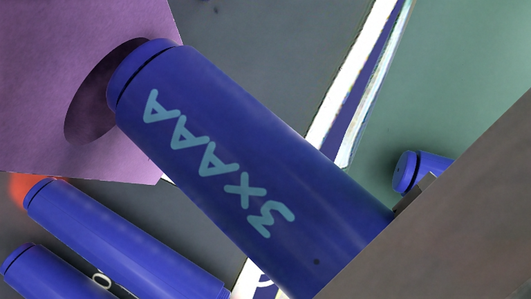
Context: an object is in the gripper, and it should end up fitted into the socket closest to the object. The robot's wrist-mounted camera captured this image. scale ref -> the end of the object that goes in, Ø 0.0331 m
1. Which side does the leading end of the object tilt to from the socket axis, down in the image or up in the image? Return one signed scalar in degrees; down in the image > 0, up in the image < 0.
-7

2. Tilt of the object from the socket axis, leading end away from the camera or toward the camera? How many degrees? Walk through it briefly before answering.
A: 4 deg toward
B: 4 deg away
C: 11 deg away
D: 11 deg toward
If it were straight, the object would be seen about 68° from end-on
It's seen about 64° from end-on
Its back end leans 68 - 64 = 4° toward the camera, so its leading end points away from the camera
So: B

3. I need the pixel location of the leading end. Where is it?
(138, 71)

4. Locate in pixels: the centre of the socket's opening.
(113, 93)

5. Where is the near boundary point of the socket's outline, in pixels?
(85, 77)

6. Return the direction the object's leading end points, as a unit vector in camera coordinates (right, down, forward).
[-0.74, -0.66, 0.08]

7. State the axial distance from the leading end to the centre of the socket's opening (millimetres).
2.1

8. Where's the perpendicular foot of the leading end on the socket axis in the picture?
(119, 97)

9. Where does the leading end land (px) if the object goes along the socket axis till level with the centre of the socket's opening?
(133, 67)
